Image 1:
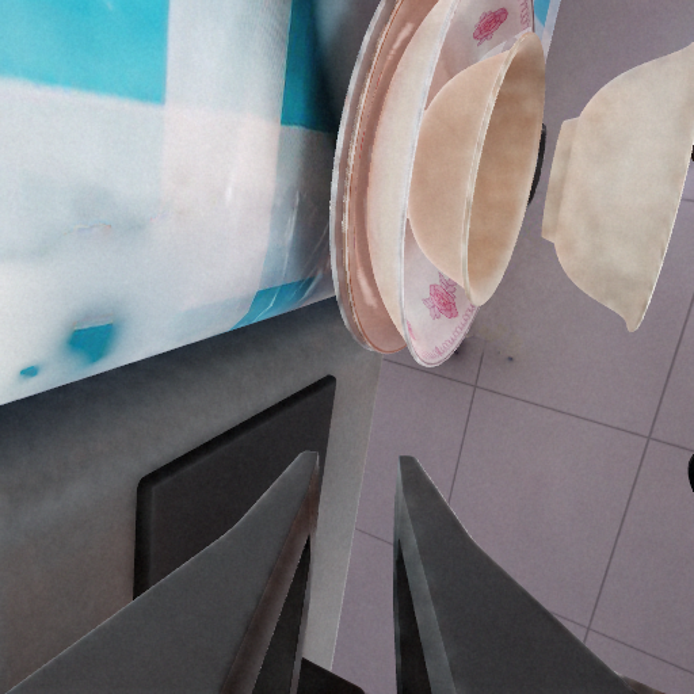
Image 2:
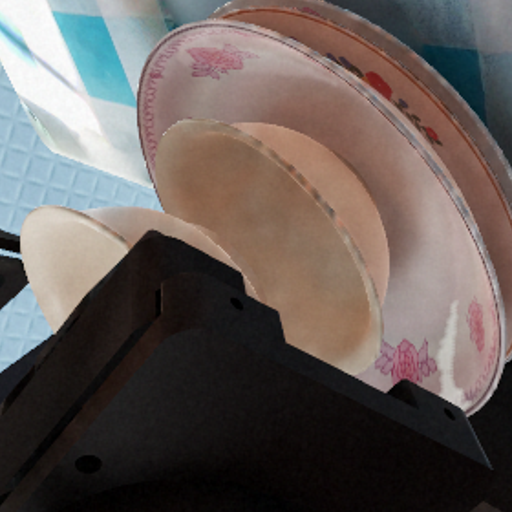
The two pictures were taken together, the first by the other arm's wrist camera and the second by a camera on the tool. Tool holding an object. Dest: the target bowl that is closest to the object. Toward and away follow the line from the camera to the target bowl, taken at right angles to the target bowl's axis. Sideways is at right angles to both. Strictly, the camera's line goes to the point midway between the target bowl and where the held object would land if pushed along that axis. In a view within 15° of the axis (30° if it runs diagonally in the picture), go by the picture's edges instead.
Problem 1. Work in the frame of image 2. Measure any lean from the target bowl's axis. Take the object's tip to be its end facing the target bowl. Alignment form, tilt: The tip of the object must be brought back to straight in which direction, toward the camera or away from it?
The tip must be brought back 5° toward the camera.
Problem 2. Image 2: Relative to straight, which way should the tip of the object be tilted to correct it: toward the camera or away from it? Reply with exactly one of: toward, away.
toward
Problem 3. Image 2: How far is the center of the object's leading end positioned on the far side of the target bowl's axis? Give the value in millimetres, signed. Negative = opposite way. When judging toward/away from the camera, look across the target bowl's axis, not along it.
0.2
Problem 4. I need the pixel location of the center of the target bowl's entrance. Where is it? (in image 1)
(508, 176)
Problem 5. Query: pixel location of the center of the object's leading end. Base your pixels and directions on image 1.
(553, 180)
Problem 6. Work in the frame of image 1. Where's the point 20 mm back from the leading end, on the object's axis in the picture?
(603, 185)
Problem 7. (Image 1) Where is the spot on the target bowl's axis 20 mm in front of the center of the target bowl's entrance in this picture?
(554, 183)
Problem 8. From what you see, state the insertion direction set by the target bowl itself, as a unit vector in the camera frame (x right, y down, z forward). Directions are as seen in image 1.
[-0.89, -0.26, 0.39]
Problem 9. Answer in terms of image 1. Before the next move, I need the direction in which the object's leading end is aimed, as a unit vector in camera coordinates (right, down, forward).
[-0.92, -0.19, 0.33]
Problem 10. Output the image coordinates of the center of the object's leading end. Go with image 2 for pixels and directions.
(217, 279)
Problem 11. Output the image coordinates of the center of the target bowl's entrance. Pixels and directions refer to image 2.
(256, 252)
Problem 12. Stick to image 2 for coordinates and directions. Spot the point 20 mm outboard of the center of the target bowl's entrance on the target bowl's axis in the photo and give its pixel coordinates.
(218, 283)
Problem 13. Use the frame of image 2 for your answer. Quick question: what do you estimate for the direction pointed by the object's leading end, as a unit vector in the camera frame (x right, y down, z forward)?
[0.67, -0.51, 0.54]
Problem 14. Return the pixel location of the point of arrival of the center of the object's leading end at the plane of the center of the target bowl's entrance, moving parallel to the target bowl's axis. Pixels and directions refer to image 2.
(253, 249)
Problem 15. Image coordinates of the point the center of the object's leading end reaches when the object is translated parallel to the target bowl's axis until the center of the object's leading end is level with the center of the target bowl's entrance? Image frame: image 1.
(508, 174)
